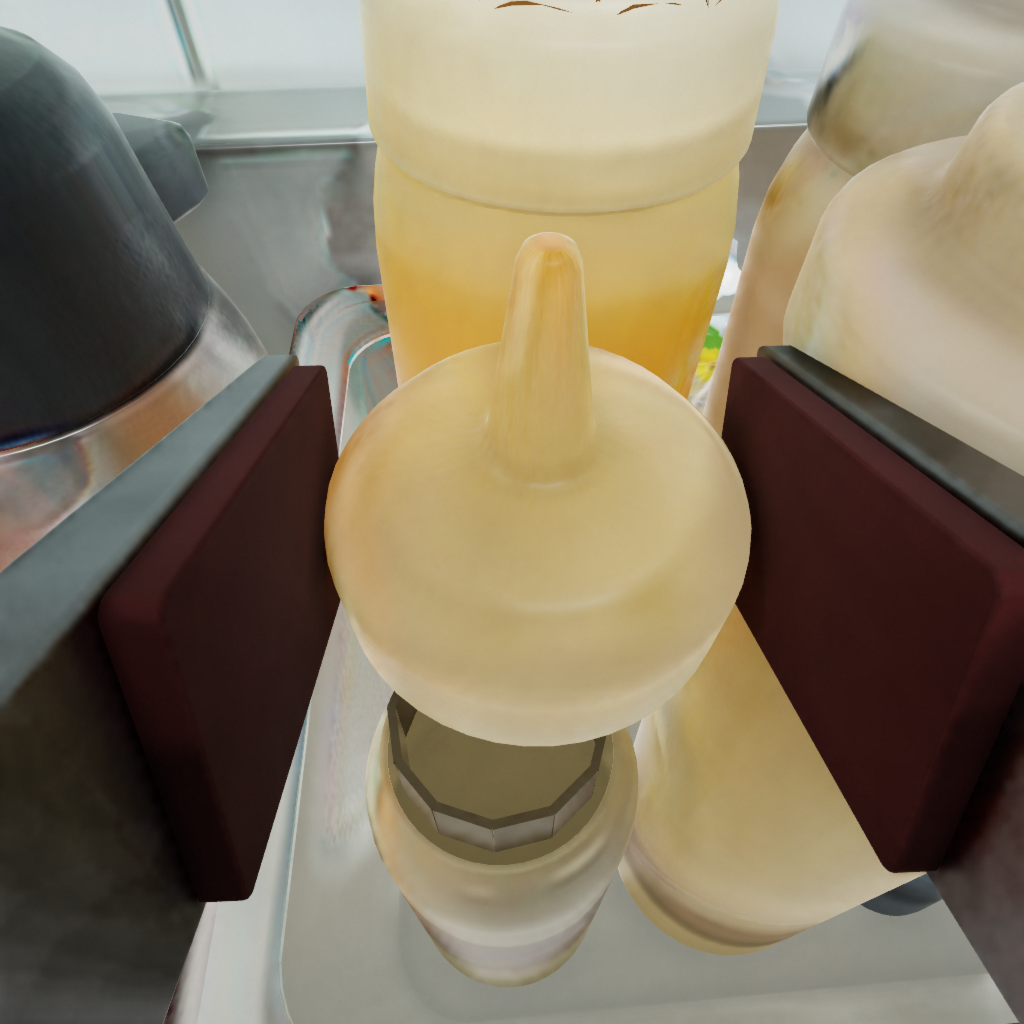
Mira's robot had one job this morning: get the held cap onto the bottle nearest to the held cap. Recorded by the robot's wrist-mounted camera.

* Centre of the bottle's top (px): [498, 710]
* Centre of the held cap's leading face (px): [533, 562]
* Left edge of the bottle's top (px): [387, 712]
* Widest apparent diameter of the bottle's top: 222 px
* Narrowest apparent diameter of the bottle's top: 210 px
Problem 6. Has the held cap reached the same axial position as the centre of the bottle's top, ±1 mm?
No
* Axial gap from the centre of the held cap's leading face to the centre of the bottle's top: 43.1 mm
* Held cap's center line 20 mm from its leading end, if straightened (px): [536, 436]
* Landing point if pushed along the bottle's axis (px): [530, 714]
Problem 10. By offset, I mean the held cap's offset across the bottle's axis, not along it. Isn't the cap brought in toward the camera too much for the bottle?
Yes
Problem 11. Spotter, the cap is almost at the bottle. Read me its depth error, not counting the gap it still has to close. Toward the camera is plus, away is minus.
+0.9 mm
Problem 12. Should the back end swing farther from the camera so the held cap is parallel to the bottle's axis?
Yes
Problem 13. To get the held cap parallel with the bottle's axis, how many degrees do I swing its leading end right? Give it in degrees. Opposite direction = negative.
+1
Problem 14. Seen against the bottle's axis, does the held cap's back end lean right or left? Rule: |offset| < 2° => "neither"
neither
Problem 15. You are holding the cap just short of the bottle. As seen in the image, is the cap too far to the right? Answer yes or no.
Yes
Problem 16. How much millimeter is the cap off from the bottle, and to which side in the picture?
5.2 mm to the right
